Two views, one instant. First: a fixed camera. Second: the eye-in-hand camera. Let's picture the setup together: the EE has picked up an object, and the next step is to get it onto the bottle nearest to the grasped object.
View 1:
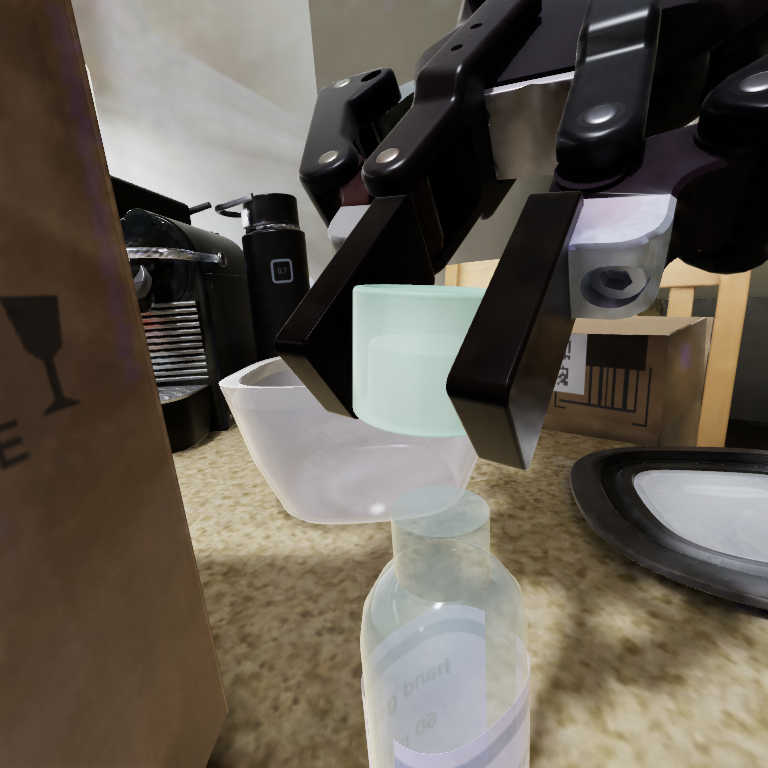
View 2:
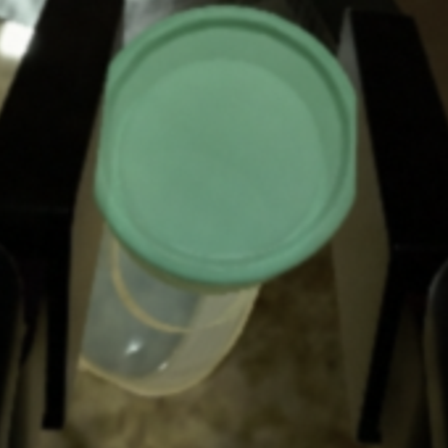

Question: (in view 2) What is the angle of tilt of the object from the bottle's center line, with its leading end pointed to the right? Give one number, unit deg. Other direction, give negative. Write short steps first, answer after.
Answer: Leading end at (215, 176)
20 mm back along its center line: (227, 138)
If it were straight, that would be at (252, 136)
The difference has a component of 25.0 px to the left
At about 11.21 px/mm, that's 25.0 / 11.21 = 2.2 mm
Its tail end leans asin(2.2 / 20) = 6° that way, so its leading end points to the right
=> 6
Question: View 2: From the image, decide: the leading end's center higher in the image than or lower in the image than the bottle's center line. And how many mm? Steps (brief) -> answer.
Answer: Leading end at (215, 176), bottle at (193, 249)
Gap along the axis ≈ 21.3 mm
Pushed straight on, it lands at (188, 205)
Its miss has a component of 44.5 px toward the top of the picture
Scale that way ≈ 8.02 px/mm
Offset = 44.5 / 8.02 = 5.5 mm
=> higher, 5.5 mm
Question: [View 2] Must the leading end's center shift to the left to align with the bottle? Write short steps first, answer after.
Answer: Leading end at (215, 176), bottle at (193, 249)
Gap along the axis ≈ 21.3 mm
Pushed straight on, it lands at (188, 205)
Its miss has a component of 6.2 px to the left
Scale that way ≈ 7.82 px/mm
Offset = 6.2 / 7.82 = 0.8 mm
=> no
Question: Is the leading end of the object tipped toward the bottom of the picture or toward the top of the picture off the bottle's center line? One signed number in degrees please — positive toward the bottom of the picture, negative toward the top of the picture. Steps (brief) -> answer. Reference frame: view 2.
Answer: Leading end at (215, 176)
20 mm back along its center line: (227, 138)
If it were straight, that would be at (252, 136)
The difference has a component of 2.2 px toward the bottom of the picture
At about 11.23 px/mm, that's 2.2 / 11.23 = 0.2 mm
Its tail end leans asin(0.2 / 20) = 1° that way, so its leading end points toward the top of the picture
=> -1
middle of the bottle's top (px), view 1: (439, 508)
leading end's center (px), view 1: (424, 411)
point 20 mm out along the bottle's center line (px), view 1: (434, 409)
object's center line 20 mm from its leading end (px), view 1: (431, 291)
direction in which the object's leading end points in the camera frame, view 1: [-0.03, 0.96, 0.27]
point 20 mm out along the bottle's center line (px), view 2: (219, 230)
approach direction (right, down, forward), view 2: [-0.23, 0.35, 0.91]
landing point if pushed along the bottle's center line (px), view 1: (430, 523)
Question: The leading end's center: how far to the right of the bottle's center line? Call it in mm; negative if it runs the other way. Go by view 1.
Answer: -1.7
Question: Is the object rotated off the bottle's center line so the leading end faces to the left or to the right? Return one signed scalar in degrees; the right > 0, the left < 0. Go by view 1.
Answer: -6
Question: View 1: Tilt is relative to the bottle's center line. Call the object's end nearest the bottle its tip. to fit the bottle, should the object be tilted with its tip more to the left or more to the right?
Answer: right
